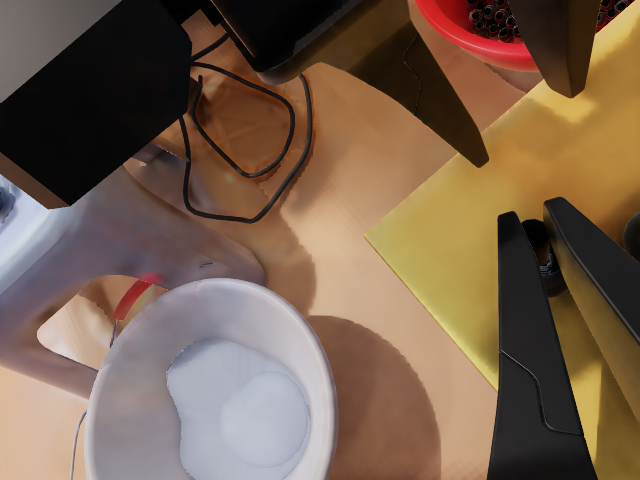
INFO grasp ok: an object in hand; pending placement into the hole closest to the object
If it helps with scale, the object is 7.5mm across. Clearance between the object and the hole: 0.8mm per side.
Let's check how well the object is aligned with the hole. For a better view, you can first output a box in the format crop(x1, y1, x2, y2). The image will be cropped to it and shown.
crop(480, 210, 590, 320)
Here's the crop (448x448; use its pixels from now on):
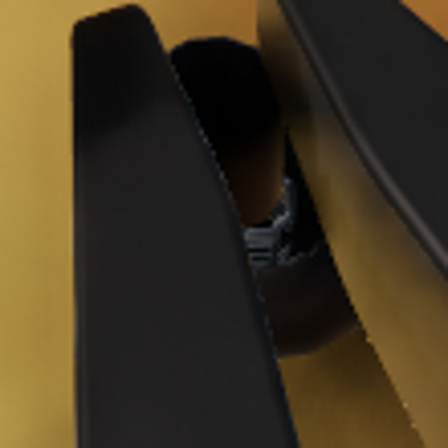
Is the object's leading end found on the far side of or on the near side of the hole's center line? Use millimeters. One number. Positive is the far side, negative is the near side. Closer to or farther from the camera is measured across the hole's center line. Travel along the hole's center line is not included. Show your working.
Bottom at [216, 184], hole at [257, 195]
Gap along the axis ≈ 4.5 mm
Pushed straight in, it lands at [217, 204]
Its miss has a component of 8.3 px to the near side
Scale that way ≈ 15.0 px/mm
Offset = 8.3 / 15.0 = 0.6 mm
Final answer: -0.6
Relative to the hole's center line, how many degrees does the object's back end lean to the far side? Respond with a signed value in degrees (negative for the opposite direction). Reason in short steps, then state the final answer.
Bottom at [216, 184]
10 mm back along its center line: [213, 110]
If it were straight, that would be at [213, 136]
The difference has a component of 26.4 px to the far side
At about 16.22 px/mm, that's 26.4 / 16.22 = 1.6 mm
Its back end leans asin(1.6 / 10) = 9° that way, so its bottom points to the near side
Final answer: 9
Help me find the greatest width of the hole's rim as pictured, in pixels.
154
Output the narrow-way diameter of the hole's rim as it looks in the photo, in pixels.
136
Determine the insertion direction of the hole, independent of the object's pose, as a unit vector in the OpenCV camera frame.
[0.36, 0.31, 0.88]
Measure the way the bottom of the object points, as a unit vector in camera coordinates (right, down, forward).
[0.34, 0.46, 0.82]
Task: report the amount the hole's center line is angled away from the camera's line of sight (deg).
16
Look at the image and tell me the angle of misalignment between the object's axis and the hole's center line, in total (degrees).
9
